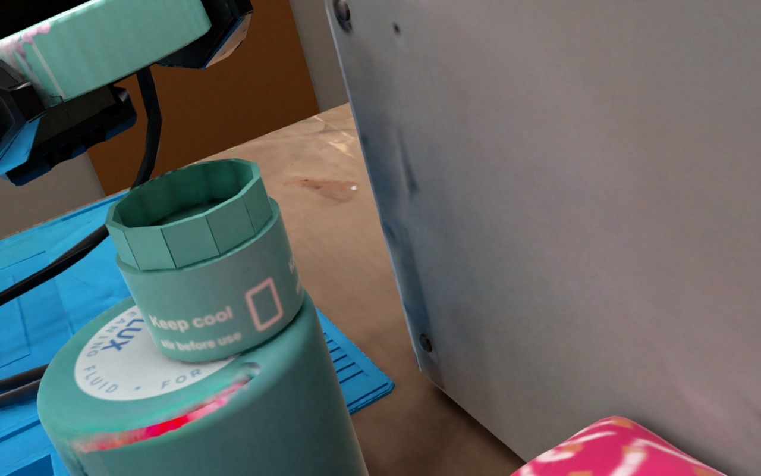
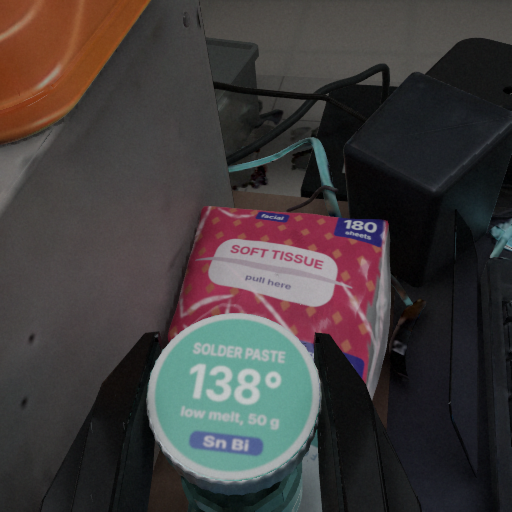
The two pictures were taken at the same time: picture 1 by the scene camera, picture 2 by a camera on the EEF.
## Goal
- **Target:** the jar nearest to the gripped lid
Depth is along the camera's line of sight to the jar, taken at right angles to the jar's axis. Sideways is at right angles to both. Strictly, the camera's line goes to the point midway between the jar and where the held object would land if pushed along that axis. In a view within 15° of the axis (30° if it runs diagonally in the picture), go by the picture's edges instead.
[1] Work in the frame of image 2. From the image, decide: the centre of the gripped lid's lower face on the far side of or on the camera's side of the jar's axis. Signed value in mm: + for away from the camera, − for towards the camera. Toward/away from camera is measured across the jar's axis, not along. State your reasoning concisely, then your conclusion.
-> Image 2: bottom at (236, 408), jar at (237, 450)
Image 1: bottom at (118, 67), jar at (183, 192)
Let g be the gap along the axis, d the offset away from image 2's camera, and s the offset to the right in image 2
s ≈ 2.8 mm
In image 2 it looks 8.9 mm out along the axis: 0.38 g + 0.93 d - 0.02 s = 8.9
In image 1 it looks 25.4 mm out along the axis: 0.95 g - 0.26 d - 0.2 s = 25.4
Solving: g = 26.9 mm, d = -1.4 mm
Answer: -1.4
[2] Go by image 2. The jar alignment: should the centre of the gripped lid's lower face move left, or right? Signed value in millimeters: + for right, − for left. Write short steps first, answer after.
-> Bottom at (236, 408), jar at (237, 450)
Gap along the axis ≈ 27.1 mm
Pushed straight on, it lands at (248, 452)
Its miss has a component of 10.4 px right
Scale that way ≈ 3.73 px/mm
Offset = 10.4 / 3.73 = 2.8 mm
Answer: -2.8
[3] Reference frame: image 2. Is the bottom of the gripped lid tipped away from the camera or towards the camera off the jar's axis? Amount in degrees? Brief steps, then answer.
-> If it were straight, the gripped lid would be seen about 26° from end-on
It's seen about 19° from end-on
Its rear end leans 26 - 19 = 7° towards the camera, so its bottom points away from the camera
Answer: away, 7°
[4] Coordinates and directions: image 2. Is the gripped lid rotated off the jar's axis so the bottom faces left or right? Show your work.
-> Bottom at (236, 408)
10 mm back along its center line: (234, 392)
If it were straight, that would be at (230, 388)
The difference has a component of 2.3 px right
At about 4.62 px/mm, that's 2.3 / 4.62 = 0.5 mm
Its rear end leans asin(0.5 / 10) = 3° that way, so its bottom points left
Answer: left
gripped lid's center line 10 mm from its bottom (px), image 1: (90, 16)
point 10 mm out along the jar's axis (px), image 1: (166, 146)
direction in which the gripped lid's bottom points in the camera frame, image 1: [0.36, 0.84, 0.40]
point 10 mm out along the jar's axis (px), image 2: (232, 436)
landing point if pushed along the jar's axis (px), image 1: (169, 198)
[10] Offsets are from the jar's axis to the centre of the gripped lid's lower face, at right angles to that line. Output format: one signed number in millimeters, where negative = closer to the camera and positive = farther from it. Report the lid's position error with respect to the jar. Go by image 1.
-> -0.6
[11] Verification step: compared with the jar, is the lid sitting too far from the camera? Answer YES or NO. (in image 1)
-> NO
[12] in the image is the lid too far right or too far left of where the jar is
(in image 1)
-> too far left
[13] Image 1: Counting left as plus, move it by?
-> -3.0 mm
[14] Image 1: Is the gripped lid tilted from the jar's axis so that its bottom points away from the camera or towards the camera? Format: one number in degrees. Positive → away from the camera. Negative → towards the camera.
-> -5
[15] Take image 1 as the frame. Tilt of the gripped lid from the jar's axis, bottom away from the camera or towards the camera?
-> towards
